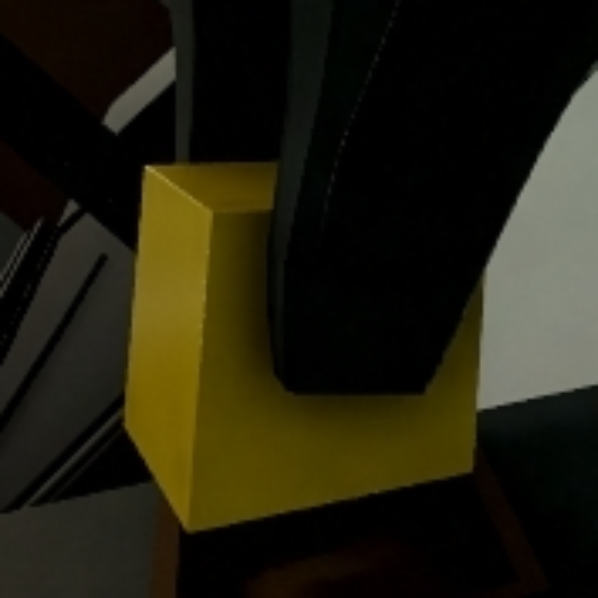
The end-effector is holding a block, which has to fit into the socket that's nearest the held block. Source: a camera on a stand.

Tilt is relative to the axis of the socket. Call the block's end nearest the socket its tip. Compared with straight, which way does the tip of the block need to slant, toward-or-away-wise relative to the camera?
Away from the camera
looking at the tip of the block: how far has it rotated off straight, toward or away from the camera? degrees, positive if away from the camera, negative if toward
-3.1°
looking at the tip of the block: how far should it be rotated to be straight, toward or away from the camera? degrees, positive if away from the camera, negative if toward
+3.1°
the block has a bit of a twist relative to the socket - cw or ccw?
ccw
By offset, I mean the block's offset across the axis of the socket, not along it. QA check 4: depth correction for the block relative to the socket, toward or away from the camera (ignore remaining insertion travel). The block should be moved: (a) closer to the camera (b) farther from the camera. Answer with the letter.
a
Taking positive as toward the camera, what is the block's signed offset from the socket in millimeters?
-3.4 mm
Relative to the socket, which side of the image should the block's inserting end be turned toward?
Right
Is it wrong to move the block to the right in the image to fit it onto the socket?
No
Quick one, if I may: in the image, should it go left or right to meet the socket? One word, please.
right
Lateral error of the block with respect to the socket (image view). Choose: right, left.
Left
